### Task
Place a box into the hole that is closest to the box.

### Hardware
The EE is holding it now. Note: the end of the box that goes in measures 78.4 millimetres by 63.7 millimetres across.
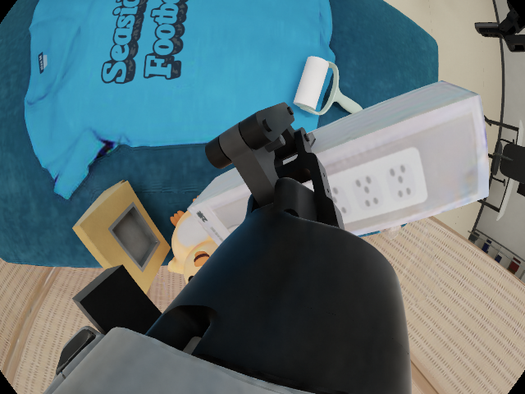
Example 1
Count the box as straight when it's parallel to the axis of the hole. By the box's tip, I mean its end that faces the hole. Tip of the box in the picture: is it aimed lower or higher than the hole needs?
lower
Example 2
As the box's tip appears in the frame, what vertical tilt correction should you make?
Tip tilted up
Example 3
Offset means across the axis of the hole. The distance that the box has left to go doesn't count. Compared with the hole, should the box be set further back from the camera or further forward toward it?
Further back
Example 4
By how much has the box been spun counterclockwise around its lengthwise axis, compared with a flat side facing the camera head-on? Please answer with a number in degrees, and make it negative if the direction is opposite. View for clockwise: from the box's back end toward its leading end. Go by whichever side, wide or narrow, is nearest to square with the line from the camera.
28
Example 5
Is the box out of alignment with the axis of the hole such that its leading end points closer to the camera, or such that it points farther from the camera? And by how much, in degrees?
20 degrees farther
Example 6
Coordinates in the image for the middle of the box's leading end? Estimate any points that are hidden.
[221, 217]
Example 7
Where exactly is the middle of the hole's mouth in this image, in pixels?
[136, 236]
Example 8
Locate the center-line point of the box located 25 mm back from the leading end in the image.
[236, 212]
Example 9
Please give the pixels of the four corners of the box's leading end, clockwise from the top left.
[215, 177], [249, 223], [229, 259], [186, 209]
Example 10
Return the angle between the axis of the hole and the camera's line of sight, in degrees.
42
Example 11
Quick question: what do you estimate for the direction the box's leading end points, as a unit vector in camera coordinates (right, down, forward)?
[-0.78, 0.27, 0.56]
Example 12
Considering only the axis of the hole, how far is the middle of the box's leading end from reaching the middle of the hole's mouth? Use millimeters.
Hard to tell from this far: probably 150 to 188 mm. A closer look would settle it.
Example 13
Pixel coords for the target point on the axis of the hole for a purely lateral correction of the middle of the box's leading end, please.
[226, 216]
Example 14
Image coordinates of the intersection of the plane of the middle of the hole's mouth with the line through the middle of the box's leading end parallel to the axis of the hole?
[130, 238]
